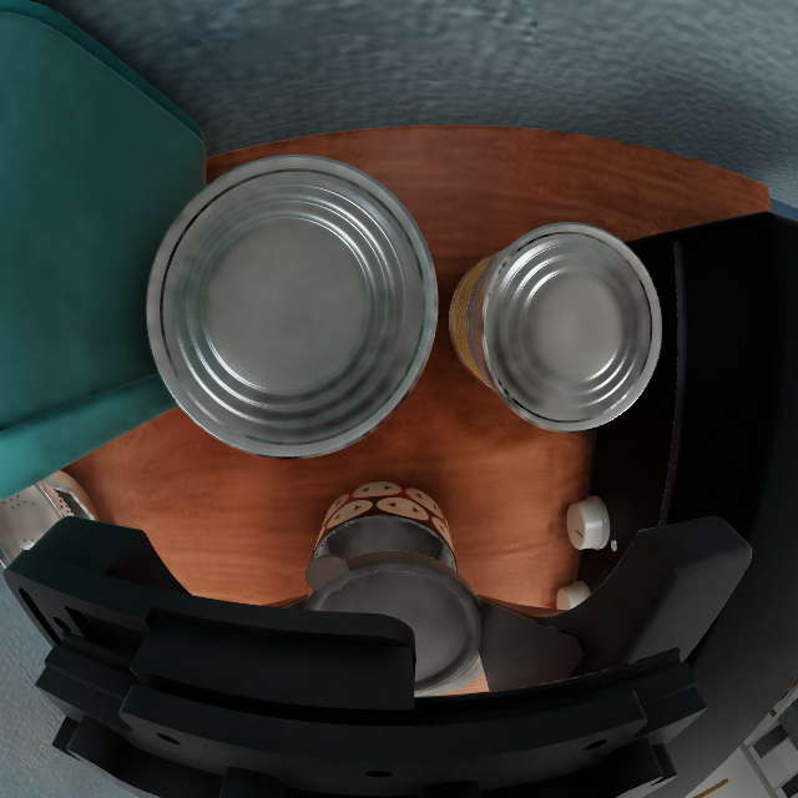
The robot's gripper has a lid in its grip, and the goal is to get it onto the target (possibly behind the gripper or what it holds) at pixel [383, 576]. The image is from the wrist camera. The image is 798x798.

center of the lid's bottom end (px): [392, 624]
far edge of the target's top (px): [382, 626]
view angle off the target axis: 39°
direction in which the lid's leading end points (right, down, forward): [0.00, -0.06, 1.00]
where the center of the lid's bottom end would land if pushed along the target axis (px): [392, 585]
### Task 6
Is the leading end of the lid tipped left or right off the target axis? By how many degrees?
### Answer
0°
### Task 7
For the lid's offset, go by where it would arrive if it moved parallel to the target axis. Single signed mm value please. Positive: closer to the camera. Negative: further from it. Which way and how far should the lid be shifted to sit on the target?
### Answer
4.9
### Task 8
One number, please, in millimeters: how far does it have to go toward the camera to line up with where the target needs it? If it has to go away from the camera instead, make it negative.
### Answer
+4.9 mm
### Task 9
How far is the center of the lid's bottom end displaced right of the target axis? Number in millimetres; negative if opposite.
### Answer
4.0
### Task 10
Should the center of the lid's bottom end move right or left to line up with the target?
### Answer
left
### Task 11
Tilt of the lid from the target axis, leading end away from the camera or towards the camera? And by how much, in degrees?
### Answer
away, 9°
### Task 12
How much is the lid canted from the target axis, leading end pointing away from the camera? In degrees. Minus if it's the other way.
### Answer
9
